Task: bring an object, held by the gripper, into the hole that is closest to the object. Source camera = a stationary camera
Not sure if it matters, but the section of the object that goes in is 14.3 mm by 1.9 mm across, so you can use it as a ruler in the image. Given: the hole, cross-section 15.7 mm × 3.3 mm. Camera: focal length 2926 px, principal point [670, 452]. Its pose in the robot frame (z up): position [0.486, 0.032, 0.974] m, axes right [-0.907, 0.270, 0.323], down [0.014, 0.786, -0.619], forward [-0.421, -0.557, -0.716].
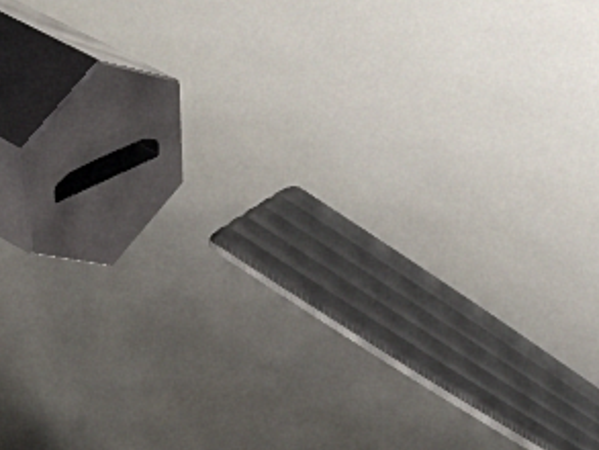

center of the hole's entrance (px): [107, 167]
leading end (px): [248, 211]
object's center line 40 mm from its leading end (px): [532, 398]
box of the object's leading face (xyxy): [203, 182, 291, 243]
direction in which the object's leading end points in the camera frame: [-0.79, -0.52, 0.32]
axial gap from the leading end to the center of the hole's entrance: 21 mm
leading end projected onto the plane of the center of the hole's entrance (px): [116, 143]
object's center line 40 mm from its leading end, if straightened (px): [522, 352]

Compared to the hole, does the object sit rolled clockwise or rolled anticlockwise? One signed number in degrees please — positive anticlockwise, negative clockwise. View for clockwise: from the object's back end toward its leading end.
3

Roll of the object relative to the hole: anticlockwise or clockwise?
anticlockwise

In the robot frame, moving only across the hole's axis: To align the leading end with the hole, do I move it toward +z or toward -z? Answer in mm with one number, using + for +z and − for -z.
-2

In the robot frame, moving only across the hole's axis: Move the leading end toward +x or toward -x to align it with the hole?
+x

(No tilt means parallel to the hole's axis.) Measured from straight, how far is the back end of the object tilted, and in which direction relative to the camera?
10°, away from the camera

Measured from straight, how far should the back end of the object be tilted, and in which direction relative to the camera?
10°, toward the camera

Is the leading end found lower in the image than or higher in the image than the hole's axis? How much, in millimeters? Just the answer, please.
higher, 3 mm

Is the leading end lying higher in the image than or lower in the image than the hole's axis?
higher

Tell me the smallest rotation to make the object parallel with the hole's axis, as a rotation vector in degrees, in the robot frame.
[9, 7, -4]

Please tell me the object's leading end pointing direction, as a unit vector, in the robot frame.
[0.58, -0.80, -0.17]
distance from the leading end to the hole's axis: 3 mm
